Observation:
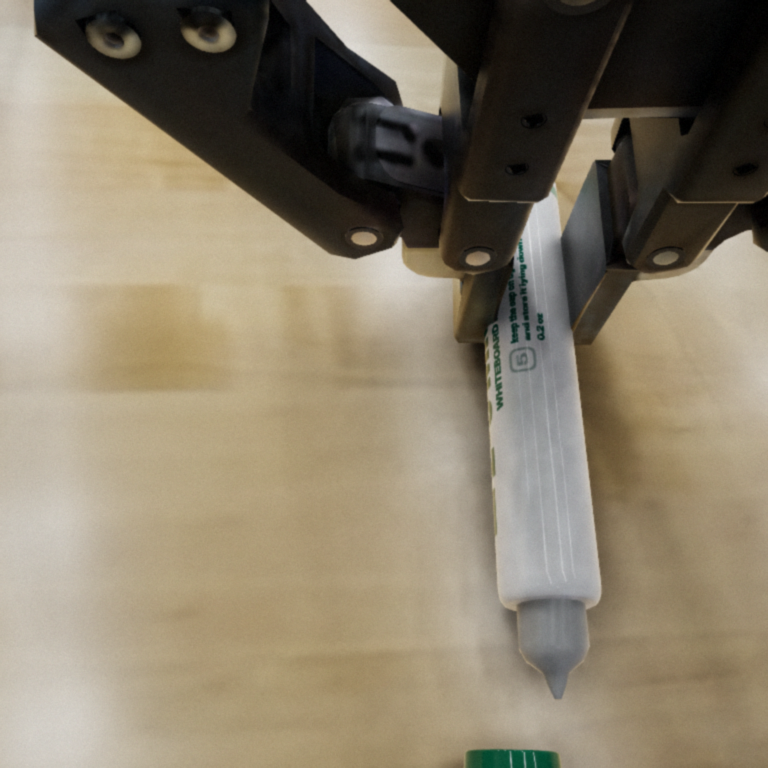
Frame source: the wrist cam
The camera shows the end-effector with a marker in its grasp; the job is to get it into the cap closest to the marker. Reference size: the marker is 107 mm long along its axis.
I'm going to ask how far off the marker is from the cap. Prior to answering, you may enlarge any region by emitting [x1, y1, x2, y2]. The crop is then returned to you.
[340, 358, 750, 768]
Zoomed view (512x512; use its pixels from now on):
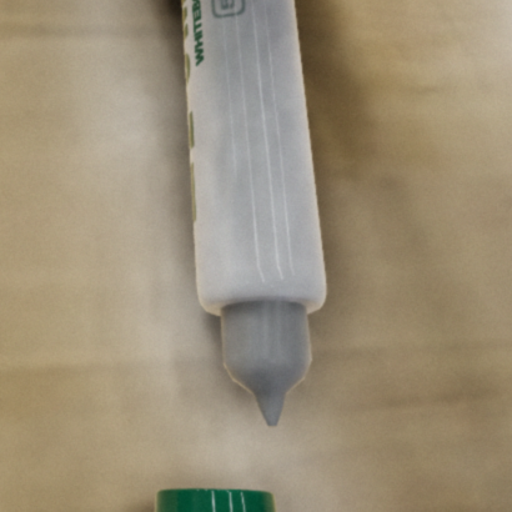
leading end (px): (272, 426)
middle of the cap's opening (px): (214, 491)
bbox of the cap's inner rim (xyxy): [161, 488, 268, 494]
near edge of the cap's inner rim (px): (212, 489)
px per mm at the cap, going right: 7.9
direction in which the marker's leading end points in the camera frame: [-0.01, 0.89, -0.46]
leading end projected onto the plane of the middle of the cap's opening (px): (277, 492)
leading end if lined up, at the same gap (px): (211, 426)
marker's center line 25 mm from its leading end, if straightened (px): (258, 238)
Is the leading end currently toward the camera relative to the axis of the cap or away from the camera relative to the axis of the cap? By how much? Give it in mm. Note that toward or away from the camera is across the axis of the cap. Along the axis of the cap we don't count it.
Unclear from this view: somewhere between 4 mm toward and 8 mm away. A closer look or another angle would help.
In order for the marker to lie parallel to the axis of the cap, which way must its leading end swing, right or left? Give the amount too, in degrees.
0 deg
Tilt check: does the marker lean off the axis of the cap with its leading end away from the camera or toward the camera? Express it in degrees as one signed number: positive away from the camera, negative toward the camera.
1
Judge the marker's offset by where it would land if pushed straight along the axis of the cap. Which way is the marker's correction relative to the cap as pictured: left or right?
Left
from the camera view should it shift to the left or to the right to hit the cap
to the left
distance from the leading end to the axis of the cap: 8 mm
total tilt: 1 deg
